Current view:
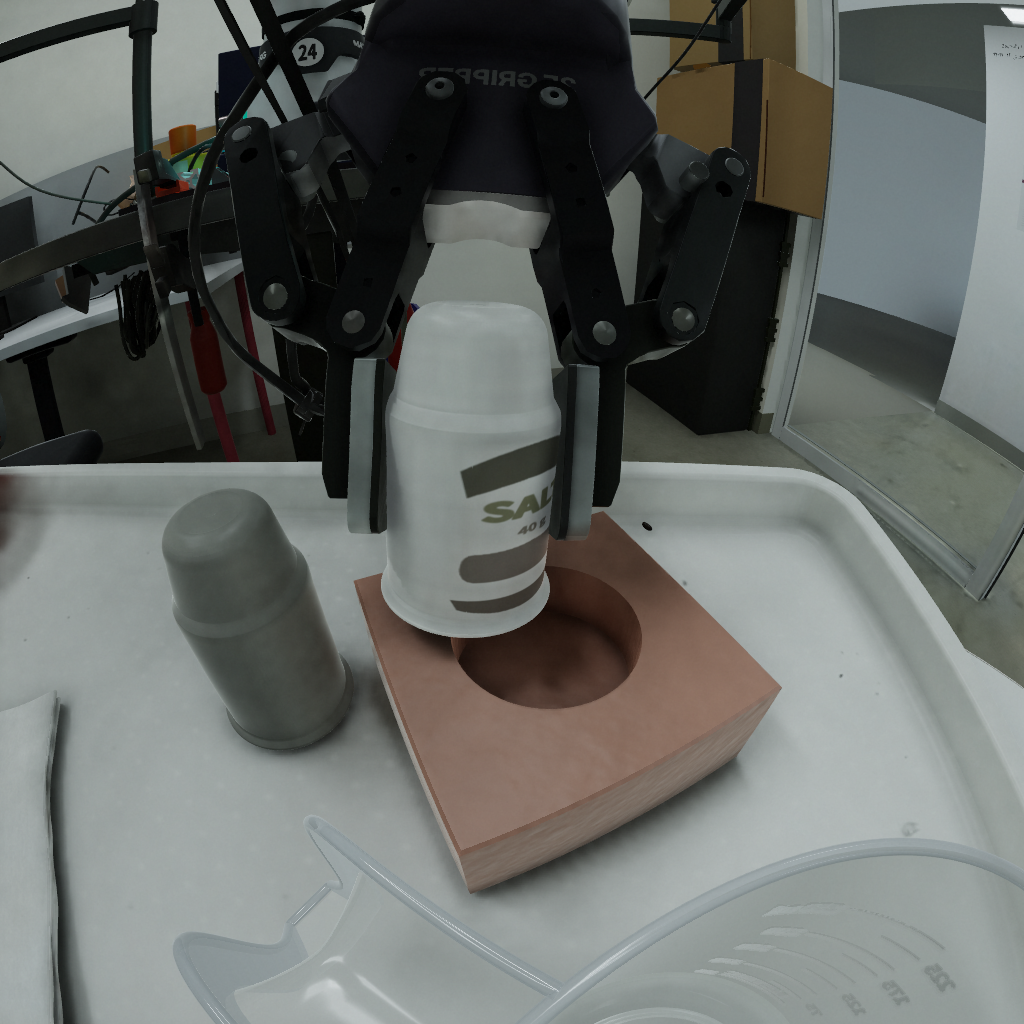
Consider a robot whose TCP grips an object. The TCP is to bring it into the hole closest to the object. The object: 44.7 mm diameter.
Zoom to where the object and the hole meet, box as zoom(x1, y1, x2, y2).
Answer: zoom(250, 190, 830, 770)
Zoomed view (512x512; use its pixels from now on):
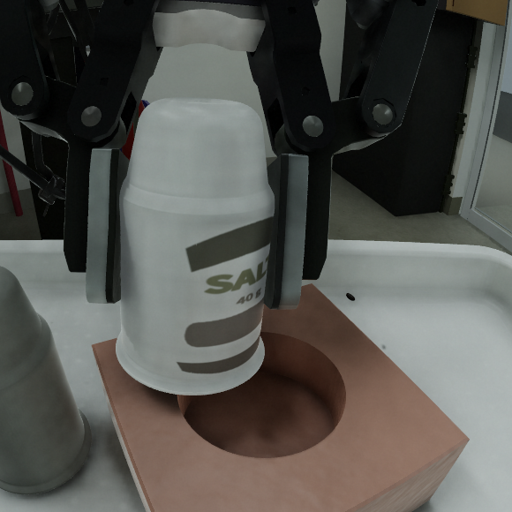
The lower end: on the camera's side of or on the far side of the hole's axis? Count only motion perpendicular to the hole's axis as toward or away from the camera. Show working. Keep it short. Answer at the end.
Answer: Lower end at x=190, y=350, hole at x=262, y=387
Gap along the axis ≈ 3.8 mm
Pushed straight in, it lands at x=190, y=359
Its miss has a component of 27.8 px away from the camera
Scale that way ≈ 2.41 px/mm
Offset = 27.8 / 2.41 = 11.5 mm
Answer: Far side
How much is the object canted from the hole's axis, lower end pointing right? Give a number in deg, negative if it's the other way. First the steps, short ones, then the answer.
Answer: Lower end at x=190, y=350
50 mm back along its center line: x=196, y=188
If it were straight, that would be at x=181, y=196
The difference has a component of 13.8 px right
At about 4.05 px/mm, that's 13.8 / 4.05 = 3.4 mm
Its back end leans asin(3.4 / 50) = 4° that way, so its lower end points left
Answer: -4
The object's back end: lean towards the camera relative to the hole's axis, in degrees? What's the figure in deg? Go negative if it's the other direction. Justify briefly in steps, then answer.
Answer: Lower end at x=190, y=350
50 mm back along its center line: x=196, y=188
If it were straight, that would be at x=181, y=196
The difference has a component of 10.1 px away from the camera
At about 1.62 px/mm, that's 10.1 / 1.62 = 6.2 mm
Its back end leans asin(6.2 / 50) = 7° that way, so its lower end points towards the camera
Answer: -7
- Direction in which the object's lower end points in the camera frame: [-0.08, 0.88, 0.46]
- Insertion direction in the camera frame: [-0.01, 0.82, 0.57]
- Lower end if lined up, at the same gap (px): x=262, y=378
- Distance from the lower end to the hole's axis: 24.2 mm
